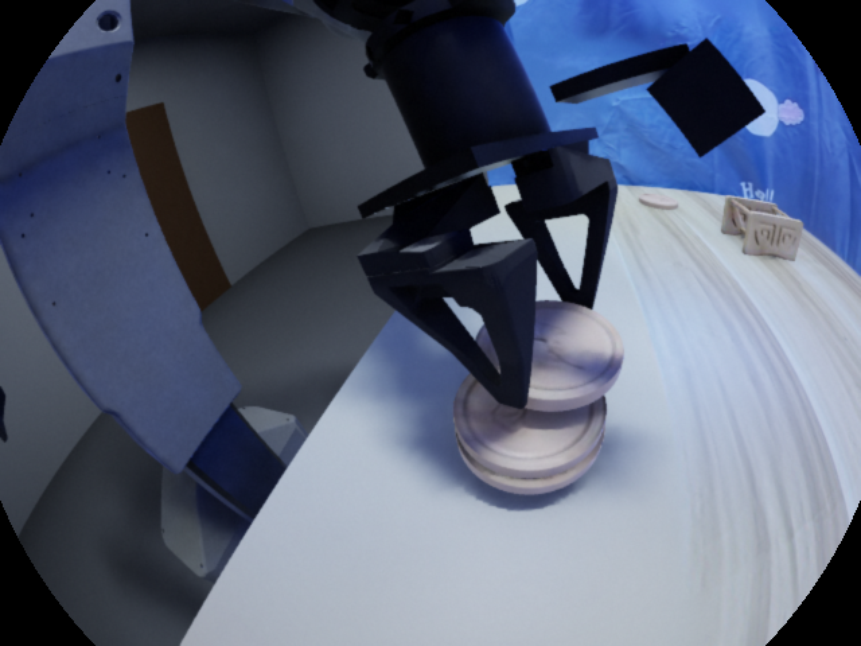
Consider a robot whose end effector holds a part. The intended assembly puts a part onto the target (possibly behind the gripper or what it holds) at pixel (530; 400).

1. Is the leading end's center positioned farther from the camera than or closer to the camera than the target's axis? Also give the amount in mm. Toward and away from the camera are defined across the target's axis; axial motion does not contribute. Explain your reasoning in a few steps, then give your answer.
Leading end at [548, 353], target at [530, 400]
Gap along the axis ≈ 10.8 mm
Pushed straight on, it lands at [547, 368]
Its miss has a component of 32.9 px farther from the camera
Scale that way ≈ 1.4 px/mm
Offset = 32.9 / 1.4 = 23.5 mm
So: farther, 23.5 mm

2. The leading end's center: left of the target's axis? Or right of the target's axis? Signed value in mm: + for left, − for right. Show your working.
Leading end at [548, 353], target at [530, 400]
Gap along the axis ≈ 10.8 mm
Pushed straight on, it lands at [547, 368]
Its miss has a component of 15.8 px right
Scale that way ≈ 1.88 px/mm
Offset = 15.8 / 1.88 = 8.4 mm
So: -8.4

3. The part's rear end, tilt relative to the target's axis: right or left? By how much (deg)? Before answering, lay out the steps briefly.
Leading end at [548, 353]
10 mm back along its center line: [549, 338]
If it were straight, that would be at [549, 338]
The difference has a component of 0.1 px right
At about 1.93 px/mm, that's 0.1 / 1.93 = 0.1 mm
Its rear end leans asin(0.1 / 10) = 1° that way, so its leading end points left
So: right, 1 degree

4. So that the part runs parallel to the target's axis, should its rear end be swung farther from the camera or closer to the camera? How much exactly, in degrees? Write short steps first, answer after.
Leading end at [548, 353]
10 mm back along its center line: [549, 338]
If it were straight, that would be at [549, 338]
The difference has a component of 0.1 px farther from the camera
At about 1.25 px/mm, that's 0.1 / 1.25 = 0.1 mm
Its rear end leans asin(0.1 / 10) = 1° that way, so its leading end points closer to the camera
So: closer, 1 degree
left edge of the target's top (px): [454, 395]
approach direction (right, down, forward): [0.19, 0.80, 0.56]
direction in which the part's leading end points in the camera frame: [0.19, 0.81, 0.56]
